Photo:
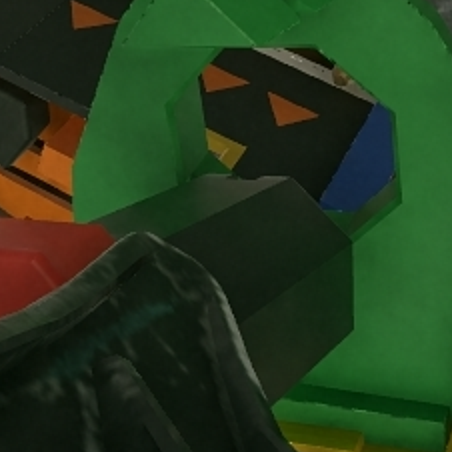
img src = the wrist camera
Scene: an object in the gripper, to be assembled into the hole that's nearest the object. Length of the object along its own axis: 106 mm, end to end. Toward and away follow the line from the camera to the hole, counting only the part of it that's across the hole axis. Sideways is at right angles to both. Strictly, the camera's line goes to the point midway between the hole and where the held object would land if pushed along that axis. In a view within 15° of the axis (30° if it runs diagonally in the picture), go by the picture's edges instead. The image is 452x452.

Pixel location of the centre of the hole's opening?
[279, 152]
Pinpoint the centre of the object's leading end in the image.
[257, 272]
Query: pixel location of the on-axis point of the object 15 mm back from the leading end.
[229, 290]
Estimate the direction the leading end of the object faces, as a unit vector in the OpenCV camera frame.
[0.52, -0.13, 0.85]
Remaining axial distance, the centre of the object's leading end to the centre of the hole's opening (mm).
12.7 mm
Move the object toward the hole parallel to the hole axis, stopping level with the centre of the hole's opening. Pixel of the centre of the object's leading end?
[277, 240]
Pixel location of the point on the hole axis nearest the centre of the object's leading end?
[259, 182]
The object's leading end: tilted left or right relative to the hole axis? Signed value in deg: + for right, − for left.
+11
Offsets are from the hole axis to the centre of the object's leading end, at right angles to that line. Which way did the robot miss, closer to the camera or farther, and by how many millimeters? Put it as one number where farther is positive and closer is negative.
+19.0 mm
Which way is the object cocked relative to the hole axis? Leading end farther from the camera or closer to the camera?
Farther
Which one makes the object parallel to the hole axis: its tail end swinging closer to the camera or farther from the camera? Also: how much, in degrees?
Farther, 16°
